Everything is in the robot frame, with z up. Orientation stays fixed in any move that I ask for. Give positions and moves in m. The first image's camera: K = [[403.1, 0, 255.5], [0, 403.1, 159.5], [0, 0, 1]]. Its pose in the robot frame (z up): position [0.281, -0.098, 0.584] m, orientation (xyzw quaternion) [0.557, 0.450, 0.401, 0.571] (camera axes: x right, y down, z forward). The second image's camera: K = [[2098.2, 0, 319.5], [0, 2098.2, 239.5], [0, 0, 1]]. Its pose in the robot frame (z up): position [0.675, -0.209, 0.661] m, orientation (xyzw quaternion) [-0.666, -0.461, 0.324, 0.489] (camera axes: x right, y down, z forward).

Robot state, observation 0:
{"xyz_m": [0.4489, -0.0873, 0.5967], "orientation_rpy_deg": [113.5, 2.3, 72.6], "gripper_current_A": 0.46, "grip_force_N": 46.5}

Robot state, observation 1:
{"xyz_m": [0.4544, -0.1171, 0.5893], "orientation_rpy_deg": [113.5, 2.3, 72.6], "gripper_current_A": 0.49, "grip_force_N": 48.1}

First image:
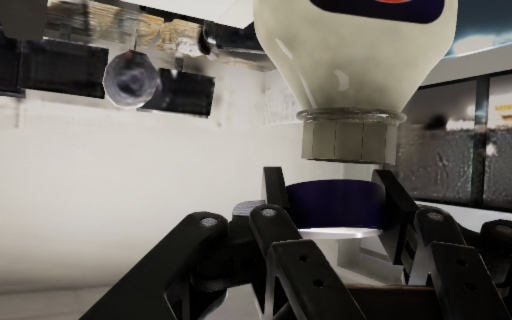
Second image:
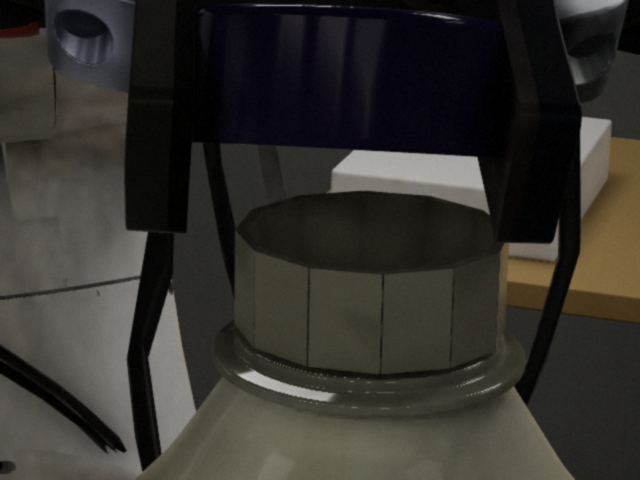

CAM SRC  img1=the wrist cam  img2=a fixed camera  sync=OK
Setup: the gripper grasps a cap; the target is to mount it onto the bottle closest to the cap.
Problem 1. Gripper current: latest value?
0.49 A
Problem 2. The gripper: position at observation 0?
[0.4489, -0.0873, 0.5967]
